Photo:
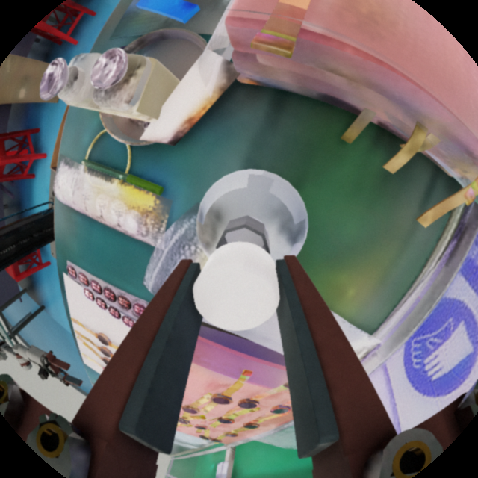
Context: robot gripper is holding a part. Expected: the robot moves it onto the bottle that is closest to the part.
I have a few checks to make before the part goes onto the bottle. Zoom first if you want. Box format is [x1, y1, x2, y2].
[160, 190, 320, 350]
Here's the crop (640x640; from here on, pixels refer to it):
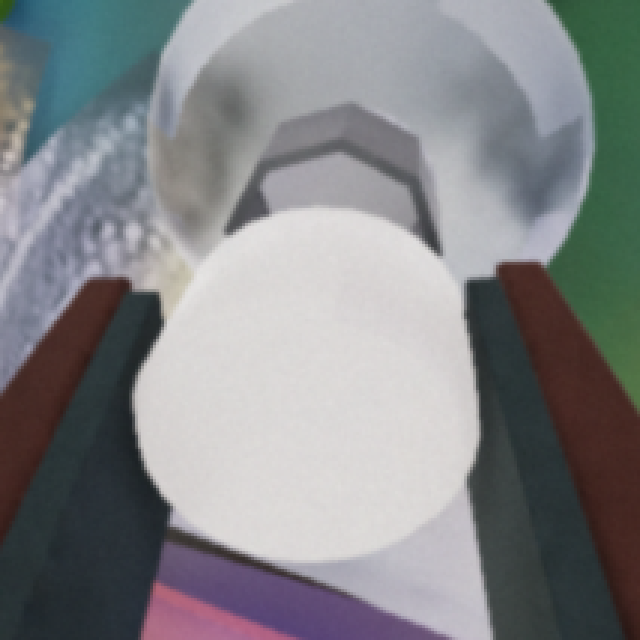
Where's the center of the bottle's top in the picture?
[333, 242]
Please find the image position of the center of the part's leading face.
[322, 339]
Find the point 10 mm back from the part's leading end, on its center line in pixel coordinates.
[318, 399]
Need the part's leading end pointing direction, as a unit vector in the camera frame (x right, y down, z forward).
[0.04, -0.37, 0.93]
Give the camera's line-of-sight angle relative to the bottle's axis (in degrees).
24.5
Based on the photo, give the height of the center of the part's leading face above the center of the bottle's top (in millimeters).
11.2
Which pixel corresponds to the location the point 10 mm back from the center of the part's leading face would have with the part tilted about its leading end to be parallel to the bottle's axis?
[311, 397]
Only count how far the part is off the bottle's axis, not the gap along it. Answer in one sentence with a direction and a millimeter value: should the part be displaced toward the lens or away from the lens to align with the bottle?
It should be displaced 5.3 mm toward the lens.
